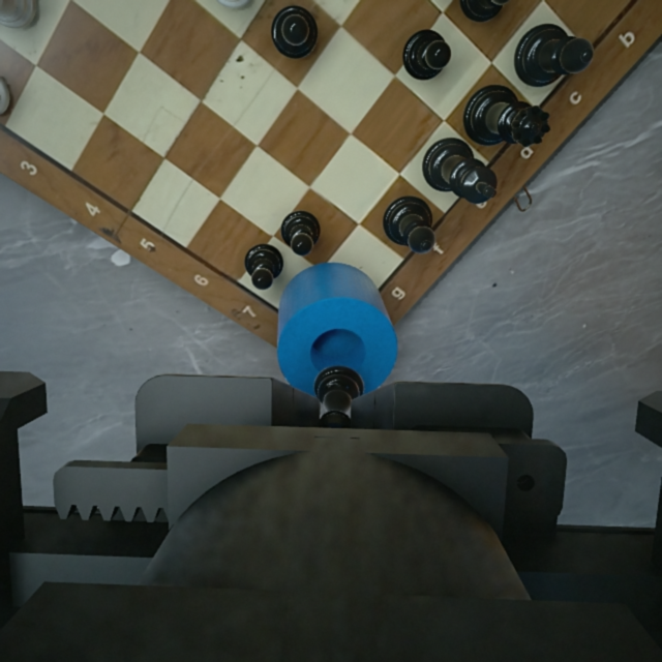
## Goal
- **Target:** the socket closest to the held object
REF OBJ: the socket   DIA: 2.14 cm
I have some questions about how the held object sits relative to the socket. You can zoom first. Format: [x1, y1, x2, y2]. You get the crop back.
[260, 270, 430, 440]
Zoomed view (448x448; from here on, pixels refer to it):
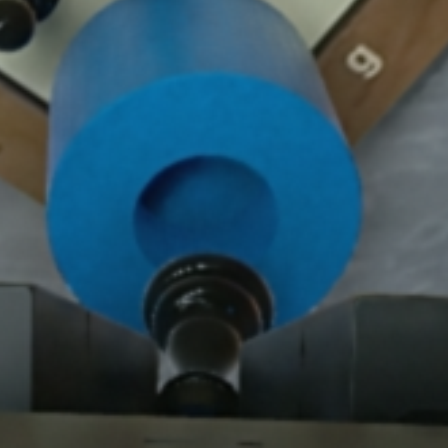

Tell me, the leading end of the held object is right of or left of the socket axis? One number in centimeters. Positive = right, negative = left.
-0.16

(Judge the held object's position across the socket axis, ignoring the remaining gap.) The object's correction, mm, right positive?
1.6 mm

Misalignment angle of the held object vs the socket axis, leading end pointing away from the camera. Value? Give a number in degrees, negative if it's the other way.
-1

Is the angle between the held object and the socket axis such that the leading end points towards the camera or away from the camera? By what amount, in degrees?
Towards, 1°

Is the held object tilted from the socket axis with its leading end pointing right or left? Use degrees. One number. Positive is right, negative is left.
+9

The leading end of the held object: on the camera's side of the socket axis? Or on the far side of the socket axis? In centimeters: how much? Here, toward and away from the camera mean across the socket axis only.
Far side, 0.63 cm

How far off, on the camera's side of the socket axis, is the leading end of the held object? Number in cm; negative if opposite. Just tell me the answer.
-0.63

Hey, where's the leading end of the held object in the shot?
(208,303)

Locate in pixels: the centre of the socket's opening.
(206,220)

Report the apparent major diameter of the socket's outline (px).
146 px

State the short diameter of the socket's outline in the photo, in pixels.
127 px

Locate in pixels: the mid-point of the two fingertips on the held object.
(207,378)

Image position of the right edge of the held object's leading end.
(274,298)

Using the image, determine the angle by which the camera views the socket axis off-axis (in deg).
30°

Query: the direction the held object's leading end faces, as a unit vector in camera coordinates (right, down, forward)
[0.07, -0.49, 0.87]

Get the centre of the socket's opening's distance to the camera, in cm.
20.4 cm

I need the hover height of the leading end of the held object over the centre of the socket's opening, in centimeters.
1.21 cm

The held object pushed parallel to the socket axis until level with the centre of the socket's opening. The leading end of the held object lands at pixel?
(201,259)
